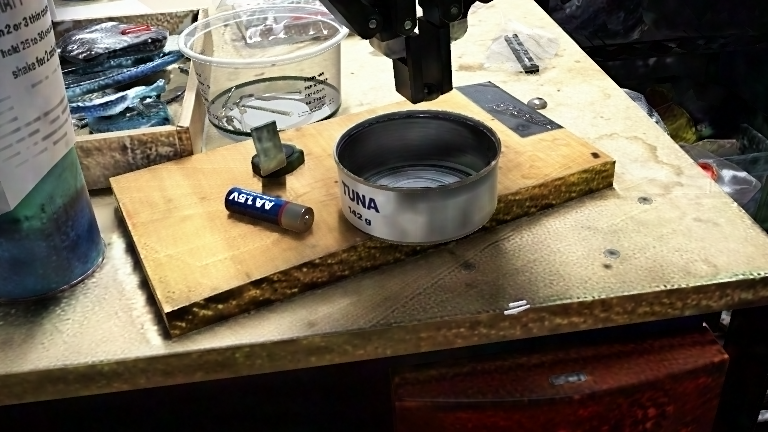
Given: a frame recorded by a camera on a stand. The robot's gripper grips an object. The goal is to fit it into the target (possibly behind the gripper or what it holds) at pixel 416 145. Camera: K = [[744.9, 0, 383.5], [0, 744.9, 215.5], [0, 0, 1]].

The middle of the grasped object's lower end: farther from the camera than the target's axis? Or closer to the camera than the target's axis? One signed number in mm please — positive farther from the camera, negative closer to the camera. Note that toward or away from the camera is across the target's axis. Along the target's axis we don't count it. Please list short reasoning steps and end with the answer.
Lower end at (426,95), target at (416,145)
Gap along the axis ≈ 18.2 mm
Pushed straight in, it lands at (427,126)
Its miss has a component of 18.8 px farther from the camera
Scale that way ≈ 0.86 px/mm
Offset = 18.8 / 0.86 = 21.9 mm
So: 21.9
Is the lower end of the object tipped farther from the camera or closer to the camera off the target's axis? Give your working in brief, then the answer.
If it were straight, the object would be seen about 66° from end-on
It's seen about 61° from end-on
Its back end leans 66 - 61 = 5° closer to the camera, so its lower end points farther from the camera
So: Farther
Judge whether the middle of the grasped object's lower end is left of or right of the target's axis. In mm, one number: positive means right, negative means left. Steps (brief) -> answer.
Lower end at (426,95), target at (416,145)
Gap along the axis ≈ 18.2 mm
Pushed straight in, it lands at (427,126)
Its miss has a component of 11.2 px right
Scale that way ≈ 1.9 px/mm
Offset = 11.2 / 1.9 = 5.9 mm
So: 5.9
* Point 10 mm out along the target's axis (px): (416,128)
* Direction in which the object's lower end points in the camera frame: [0.08, 0.79, 0.61]
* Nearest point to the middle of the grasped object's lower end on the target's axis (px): (415,113)
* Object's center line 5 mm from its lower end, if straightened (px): (426,86)
